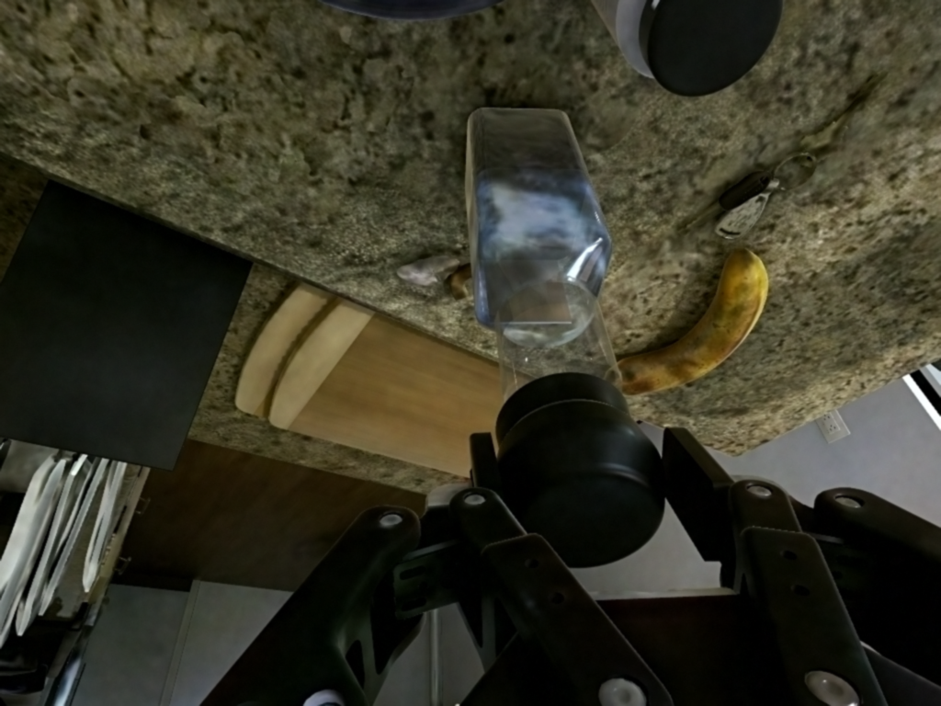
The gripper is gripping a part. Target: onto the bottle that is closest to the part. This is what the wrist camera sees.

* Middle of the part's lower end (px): x=562, y=426
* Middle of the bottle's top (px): x=562, y=399
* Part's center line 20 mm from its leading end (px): x=573, y=467
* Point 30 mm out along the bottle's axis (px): x=577, y=474
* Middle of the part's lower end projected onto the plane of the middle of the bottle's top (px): x=557, y=400
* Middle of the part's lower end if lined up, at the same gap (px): x=568, y=426
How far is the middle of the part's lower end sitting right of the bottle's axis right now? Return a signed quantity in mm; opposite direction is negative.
-2.0
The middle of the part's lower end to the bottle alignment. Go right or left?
Right
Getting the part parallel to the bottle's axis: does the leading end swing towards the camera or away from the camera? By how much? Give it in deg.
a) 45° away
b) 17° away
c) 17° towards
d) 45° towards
c
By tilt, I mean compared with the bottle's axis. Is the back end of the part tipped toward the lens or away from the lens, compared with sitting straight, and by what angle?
Toward the lens, 17°
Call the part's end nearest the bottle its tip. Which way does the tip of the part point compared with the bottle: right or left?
Left
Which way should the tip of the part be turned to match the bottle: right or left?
Right
